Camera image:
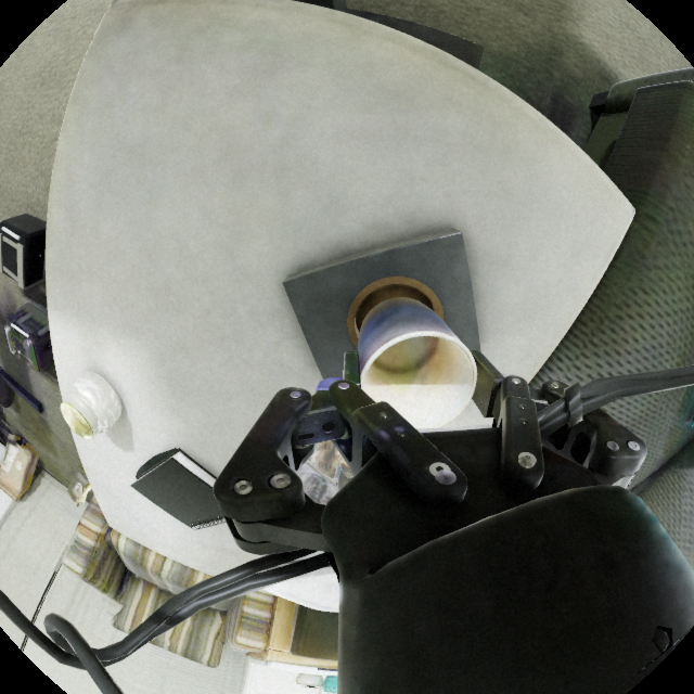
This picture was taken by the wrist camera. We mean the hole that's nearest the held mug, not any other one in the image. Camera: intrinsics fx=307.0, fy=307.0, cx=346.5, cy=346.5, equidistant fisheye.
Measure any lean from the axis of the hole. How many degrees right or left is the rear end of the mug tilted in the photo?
4° right.

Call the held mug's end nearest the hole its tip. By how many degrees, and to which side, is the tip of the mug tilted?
4° to the left

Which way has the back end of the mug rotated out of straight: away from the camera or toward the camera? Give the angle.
Toward the camera, 2°
